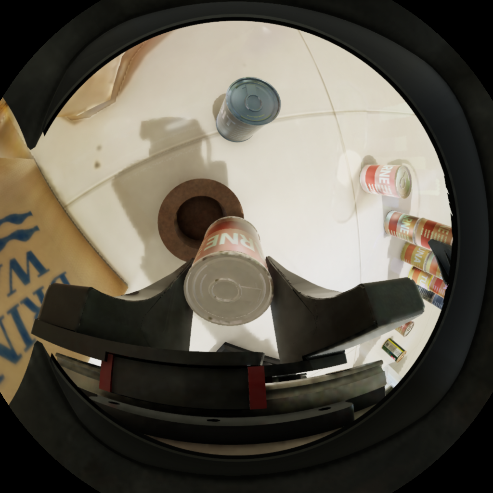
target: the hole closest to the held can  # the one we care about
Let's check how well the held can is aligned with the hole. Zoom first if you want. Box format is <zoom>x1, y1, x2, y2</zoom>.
<zoom>120, 140, 320, 340</zoom>
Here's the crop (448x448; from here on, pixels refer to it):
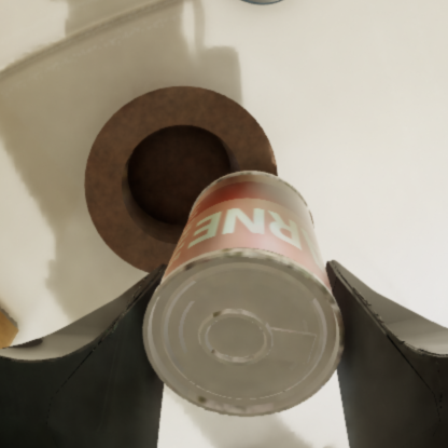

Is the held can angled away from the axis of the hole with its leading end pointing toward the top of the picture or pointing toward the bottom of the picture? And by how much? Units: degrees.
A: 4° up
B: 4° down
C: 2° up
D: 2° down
A

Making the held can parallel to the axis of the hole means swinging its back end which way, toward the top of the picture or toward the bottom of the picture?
up

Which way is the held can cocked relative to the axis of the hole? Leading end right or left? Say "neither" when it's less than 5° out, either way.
right

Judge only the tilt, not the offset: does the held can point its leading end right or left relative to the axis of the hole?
right

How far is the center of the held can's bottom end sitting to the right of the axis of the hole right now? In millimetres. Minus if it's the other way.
26.8

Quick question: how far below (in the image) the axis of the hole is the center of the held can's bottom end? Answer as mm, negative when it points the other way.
16.1

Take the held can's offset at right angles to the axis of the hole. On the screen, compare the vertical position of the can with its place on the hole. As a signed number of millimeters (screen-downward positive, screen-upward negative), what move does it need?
-16.1 mm

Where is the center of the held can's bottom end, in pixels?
(250, 232)

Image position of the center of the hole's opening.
(182, 186)

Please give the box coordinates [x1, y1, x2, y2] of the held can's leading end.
[188, 170, 313, 288]

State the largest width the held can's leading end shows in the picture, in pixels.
126

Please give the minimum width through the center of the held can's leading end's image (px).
117

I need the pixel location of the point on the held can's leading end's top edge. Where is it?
(249, 170)

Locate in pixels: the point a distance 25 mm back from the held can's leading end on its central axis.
(249, 257)

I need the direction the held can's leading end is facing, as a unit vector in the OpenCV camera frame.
[-0.04, -0.38, 0.92]

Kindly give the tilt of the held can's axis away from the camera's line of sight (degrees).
22

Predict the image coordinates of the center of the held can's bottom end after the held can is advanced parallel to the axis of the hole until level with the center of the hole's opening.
(239, 215)

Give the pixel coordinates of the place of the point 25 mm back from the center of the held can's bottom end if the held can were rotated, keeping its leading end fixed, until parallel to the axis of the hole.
(263, 251)

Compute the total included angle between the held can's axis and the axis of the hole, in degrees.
13
